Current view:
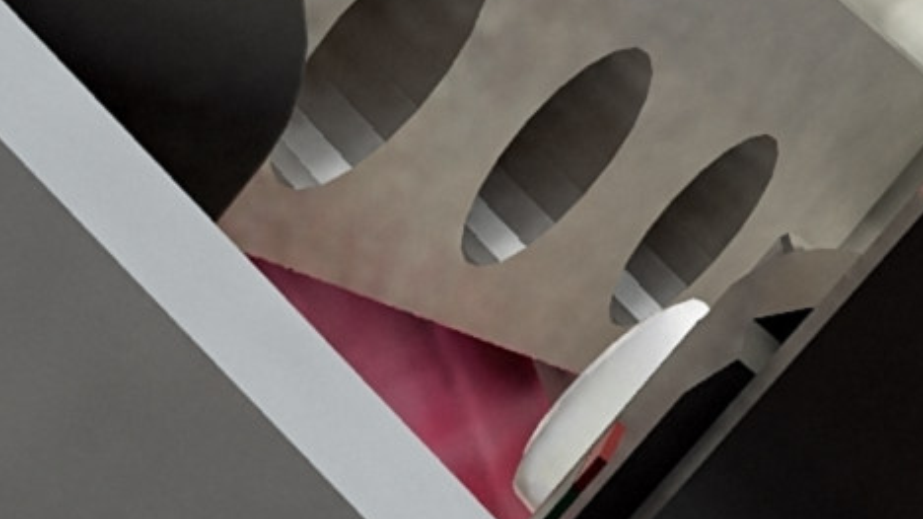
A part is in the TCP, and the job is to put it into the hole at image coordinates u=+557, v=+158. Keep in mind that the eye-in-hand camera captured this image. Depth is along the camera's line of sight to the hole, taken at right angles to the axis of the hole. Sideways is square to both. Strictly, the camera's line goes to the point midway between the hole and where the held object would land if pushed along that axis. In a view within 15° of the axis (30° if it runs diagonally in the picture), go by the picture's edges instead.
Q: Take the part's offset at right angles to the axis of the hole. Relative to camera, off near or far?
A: Far

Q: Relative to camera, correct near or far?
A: Near

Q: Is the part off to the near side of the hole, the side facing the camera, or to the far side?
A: far

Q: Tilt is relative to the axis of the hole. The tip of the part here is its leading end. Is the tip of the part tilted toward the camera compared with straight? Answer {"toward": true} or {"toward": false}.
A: {"toward": true}

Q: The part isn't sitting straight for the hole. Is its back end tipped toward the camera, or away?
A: Away

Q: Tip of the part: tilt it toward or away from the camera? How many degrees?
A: Away, 10°

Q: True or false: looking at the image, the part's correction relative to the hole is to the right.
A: True

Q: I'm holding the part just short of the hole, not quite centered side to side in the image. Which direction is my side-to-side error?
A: Leftward.
